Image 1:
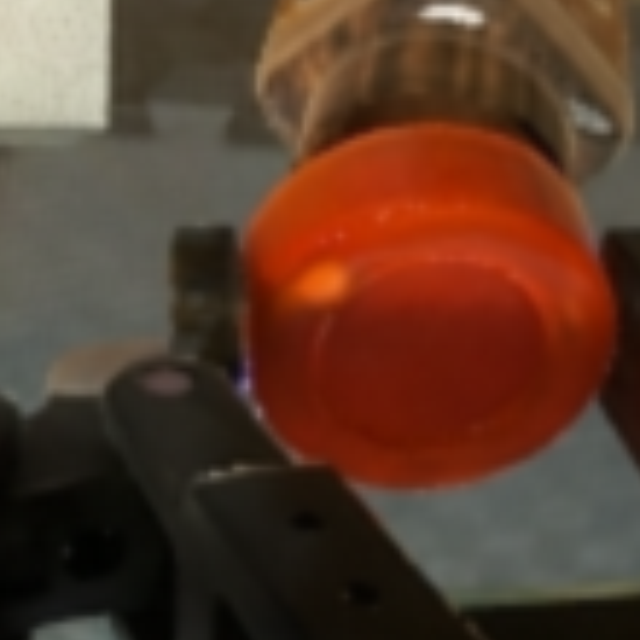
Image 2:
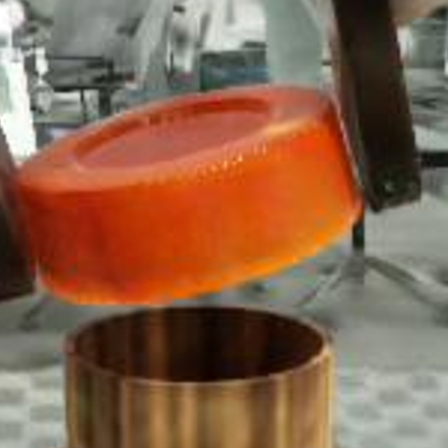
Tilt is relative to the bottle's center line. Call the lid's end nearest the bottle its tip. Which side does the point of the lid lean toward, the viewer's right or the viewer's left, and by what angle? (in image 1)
The viewer's left, 13°
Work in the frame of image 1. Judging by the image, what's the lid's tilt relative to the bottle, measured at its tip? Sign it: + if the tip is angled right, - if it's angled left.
-13°
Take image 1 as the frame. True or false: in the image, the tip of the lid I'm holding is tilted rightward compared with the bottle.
False
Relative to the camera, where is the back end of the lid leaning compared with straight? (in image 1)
Toward the camera
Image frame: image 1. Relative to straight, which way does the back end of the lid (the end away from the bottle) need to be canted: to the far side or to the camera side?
Far side
